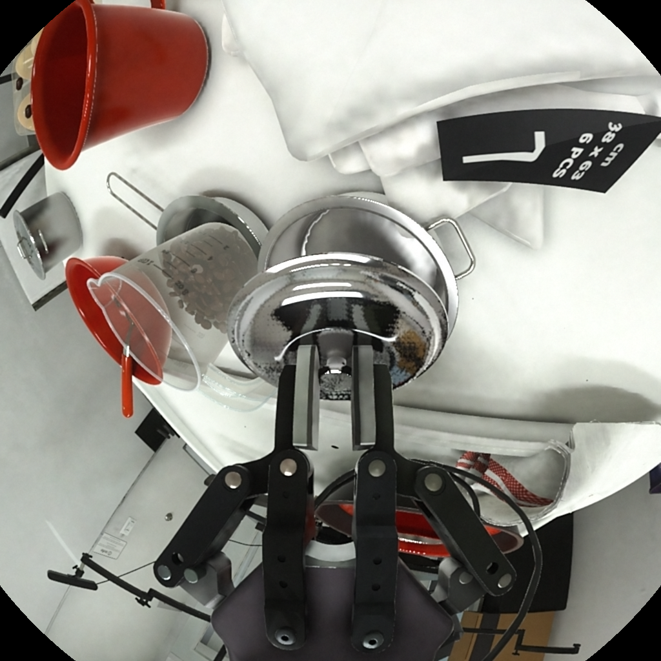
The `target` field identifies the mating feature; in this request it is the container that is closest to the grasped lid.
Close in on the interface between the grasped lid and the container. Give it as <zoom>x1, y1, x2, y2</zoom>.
<zoom>160, 90, 540, 470</zoom>
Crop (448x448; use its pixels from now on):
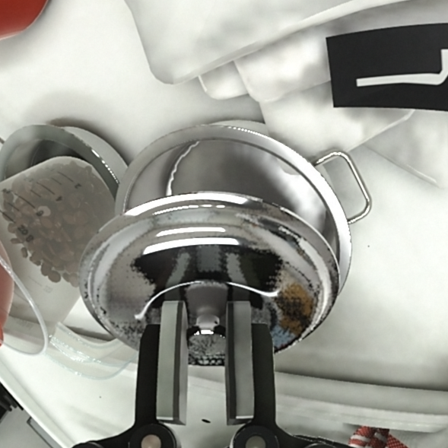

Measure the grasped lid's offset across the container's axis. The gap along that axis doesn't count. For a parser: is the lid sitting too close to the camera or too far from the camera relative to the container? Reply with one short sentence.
It is too far from the camera.

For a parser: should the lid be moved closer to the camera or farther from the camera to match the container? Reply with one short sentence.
It should be moved closer to the camera.

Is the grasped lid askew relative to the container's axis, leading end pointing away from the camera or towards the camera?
towards

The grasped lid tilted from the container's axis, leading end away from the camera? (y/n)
no

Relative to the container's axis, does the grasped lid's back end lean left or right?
right

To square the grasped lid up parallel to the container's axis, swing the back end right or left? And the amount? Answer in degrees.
left, 20 degrees
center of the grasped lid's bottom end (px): (208, 301)
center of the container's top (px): (222, 250)
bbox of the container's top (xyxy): [114, 125, 351, 336]
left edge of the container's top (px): (115, 195)
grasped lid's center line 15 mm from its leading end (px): (207, 335)
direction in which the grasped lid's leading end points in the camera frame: [0.03, -0.76, 0.65]
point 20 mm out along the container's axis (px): (206, 280)
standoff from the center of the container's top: 20.8 mm
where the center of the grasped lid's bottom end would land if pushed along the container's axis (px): (224, 268)
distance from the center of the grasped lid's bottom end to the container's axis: 9.1 mm
